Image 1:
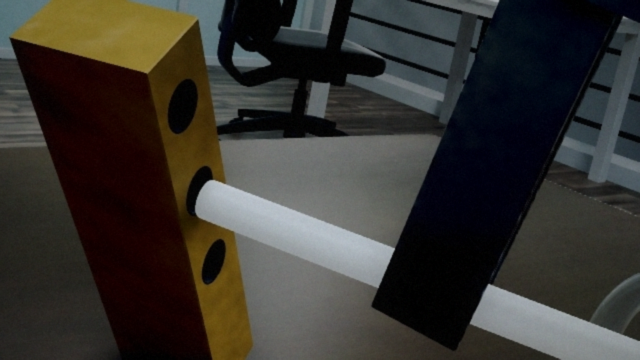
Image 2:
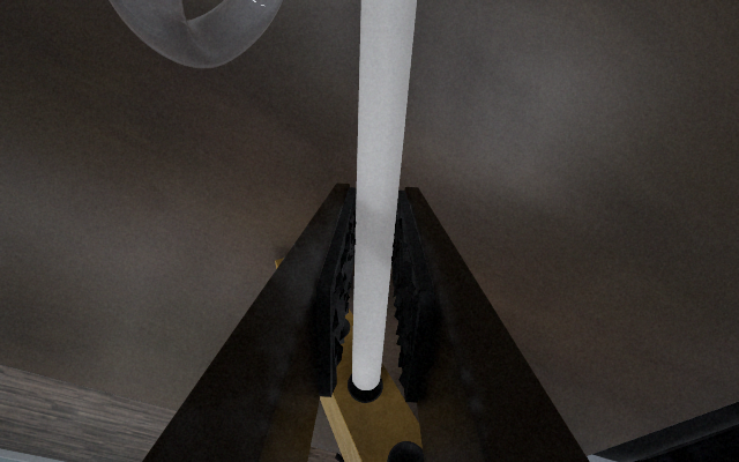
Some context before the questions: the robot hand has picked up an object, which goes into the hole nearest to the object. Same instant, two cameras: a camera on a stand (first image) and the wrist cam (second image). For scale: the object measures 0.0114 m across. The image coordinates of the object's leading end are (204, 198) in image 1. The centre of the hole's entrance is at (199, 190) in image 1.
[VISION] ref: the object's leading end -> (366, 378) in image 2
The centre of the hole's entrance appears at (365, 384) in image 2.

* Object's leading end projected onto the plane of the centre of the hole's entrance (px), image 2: (365, 380)
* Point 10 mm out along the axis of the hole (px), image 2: (366, 370)
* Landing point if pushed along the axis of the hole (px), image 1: (198, 196)
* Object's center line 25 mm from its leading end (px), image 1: (283, 228)

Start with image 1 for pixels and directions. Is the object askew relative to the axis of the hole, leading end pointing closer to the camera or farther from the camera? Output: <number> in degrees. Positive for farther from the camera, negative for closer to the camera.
-1
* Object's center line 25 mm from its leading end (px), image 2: (368, 336)

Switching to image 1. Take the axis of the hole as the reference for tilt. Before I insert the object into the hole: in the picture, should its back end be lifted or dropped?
Lifted

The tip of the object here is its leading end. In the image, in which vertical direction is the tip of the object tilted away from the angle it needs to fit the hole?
Up
